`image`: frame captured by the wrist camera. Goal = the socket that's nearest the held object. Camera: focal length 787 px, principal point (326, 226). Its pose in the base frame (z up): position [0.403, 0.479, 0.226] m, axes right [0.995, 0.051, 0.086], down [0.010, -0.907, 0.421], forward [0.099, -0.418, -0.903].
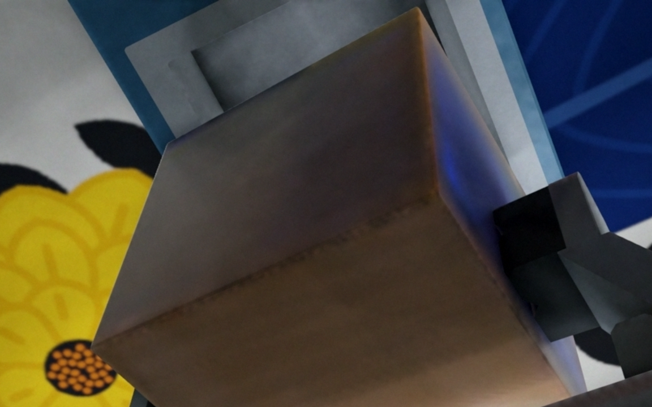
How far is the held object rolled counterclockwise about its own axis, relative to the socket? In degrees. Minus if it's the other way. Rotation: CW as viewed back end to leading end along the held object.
7
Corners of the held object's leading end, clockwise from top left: (166, 142), (417, 4), (544, 225), (317, 317)
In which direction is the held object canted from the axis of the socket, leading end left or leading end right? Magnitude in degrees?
Right, 12°
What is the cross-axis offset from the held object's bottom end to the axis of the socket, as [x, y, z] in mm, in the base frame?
[-1.1, 9.0, 0.0]
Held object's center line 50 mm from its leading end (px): (355, 363)
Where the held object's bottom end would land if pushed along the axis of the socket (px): (351, 159)
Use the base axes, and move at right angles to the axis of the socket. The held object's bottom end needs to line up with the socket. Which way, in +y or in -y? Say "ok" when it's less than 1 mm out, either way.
+y
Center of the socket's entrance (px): (349, 122)
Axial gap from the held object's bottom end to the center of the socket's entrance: 15.7 mm
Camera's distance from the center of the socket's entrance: 18.0 cm
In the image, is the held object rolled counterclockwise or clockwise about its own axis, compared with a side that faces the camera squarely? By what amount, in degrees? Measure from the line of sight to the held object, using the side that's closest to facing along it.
Counterclockwise, 32°
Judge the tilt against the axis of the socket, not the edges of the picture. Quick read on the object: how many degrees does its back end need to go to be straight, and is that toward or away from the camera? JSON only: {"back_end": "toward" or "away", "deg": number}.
{"back_end": "toward", "deg": 11}
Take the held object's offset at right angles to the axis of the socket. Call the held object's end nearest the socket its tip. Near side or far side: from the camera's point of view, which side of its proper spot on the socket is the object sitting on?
Far side
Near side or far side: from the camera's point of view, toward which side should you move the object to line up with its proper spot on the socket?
Near side
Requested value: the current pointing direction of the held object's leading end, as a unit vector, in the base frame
[0.12, 0.25, -0.96]
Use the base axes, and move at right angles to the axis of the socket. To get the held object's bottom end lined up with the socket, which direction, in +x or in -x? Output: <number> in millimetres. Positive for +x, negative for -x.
-1.1
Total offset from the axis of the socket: 9.0 mm
